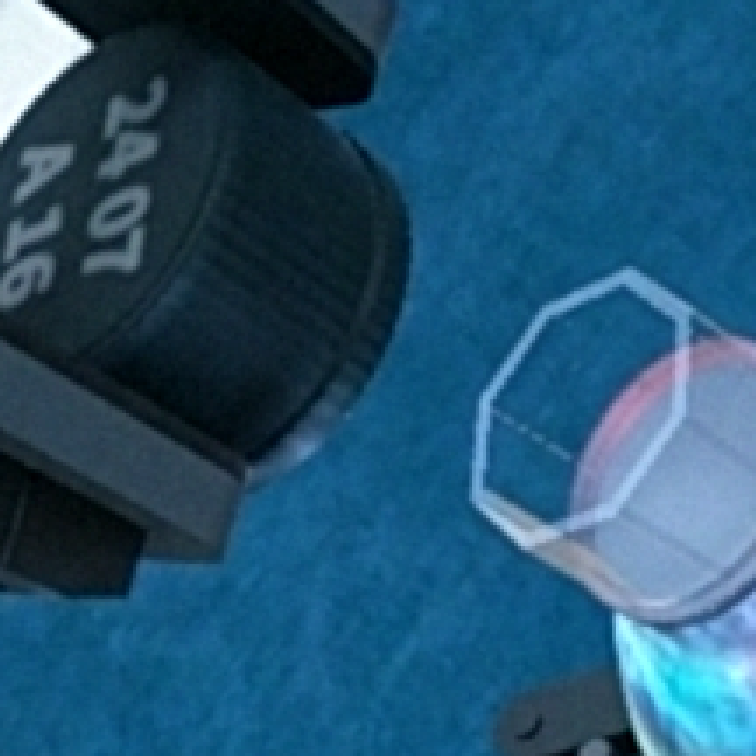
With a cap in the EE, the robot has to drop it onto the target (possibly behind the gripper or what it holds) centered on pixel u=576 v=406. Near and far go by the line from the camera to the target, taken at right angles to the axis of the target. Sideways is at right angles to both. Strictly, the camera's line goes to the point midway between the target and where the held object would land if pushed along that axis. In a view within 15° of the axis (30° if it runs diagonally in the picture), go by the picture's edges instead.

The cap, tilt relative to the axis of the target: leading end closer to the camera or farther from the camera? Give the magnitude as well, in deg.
Farther, 5.8°
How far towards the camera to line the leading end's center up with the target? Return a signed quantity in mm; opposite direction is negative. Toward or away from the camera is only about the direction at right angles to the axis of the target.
1
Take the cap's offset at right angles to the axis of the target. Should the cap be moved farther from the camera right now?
No
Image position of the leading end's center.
(256, 322)
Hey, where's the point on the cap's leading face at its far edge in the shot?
(160, 258)
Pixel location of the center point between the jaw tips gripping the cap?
(172, 248)
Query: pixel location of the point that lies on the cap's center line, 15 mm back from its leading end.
(116, 225)
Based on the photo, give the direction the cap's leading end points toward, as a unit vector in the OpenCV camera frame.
[0.60, 0.33, 0.73]
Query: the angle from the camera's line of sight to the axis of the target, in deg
51.5°
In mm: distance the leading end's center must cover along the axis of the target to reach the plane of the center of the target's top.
30 mm
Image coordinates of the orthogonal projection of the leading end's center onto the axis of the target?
(316, 240)
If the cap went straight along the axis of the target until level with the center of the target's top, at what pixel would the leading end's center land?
(520, 478)
